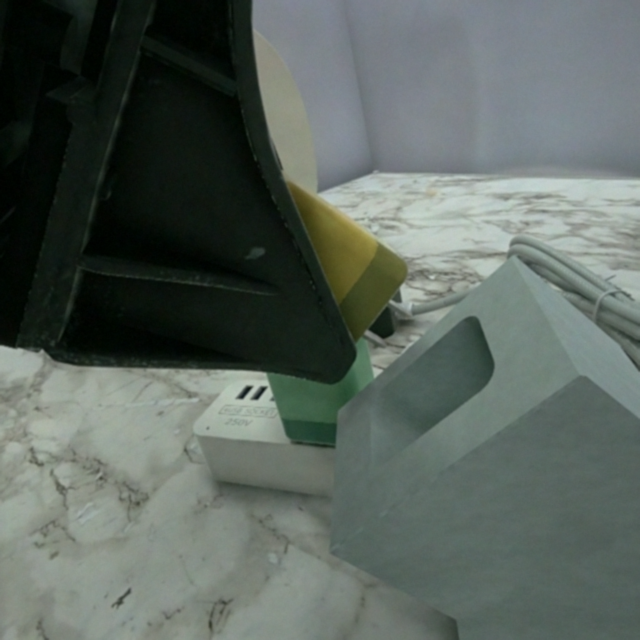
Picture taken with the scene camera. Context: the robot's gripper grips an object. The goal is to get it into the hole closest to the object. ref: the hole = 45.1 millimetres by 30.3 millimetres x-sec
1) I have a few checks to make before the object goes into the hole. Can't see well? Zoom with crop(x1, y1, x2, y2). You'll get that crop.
crop(250, 130, 610, 490)
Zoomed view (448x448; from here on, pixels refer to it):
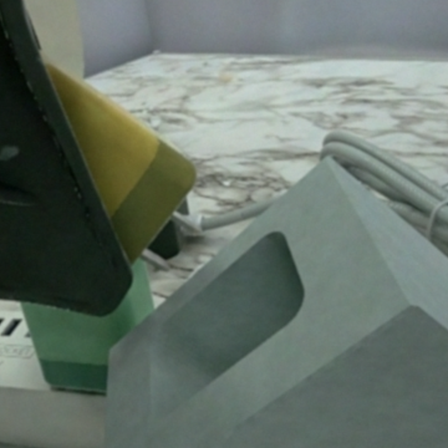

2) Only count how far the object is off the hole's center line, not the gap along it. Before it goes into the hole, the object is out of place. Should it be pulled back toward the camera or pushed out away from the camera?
Pulled back

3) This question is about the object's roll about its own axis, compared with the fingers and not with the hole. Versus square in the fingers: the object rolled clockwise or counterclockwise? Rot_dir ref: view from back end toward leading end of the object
Counterclockwise

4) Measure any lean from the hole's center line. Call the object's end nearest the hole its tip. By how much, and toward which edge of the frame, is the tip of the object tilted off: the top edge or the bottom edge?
5° toward the top edge

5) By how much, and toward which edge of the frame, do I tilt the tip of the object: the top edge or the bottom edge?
5° toward the bottom edge

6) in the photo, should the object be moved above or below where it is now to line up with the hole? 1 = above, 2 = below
2

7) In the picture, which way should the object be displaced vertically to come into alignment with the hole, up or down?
Down

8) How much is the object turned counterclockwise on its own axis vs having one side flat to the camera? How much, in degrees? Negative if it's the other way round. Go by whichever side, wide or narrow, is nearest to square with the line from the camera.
-13

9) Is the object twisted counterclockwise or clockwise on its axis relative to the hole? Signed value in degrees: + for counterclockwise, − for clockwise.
14

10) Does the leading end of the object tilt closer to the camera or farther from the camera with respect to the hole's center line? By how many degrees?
Farther, 11°

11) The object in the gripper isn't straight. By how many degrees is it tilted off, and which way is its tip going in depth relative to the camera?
11°, tip away from the camera
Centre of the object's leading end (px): (181, 248)
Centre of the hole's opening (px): (216, 323)
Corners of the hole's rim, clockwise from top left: (149, 335), (280, 221), (311, 306), (151, 428)
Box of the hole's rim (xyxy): [149, 221, 311, 428]
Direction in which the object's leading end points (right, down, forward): [0.78, 0.43, 0.45]
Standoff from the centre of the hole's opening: 4.9 mm
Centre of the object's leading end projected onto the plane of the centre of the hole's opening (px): (195, 258)
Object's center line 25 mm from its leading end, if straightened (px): (107, 195)
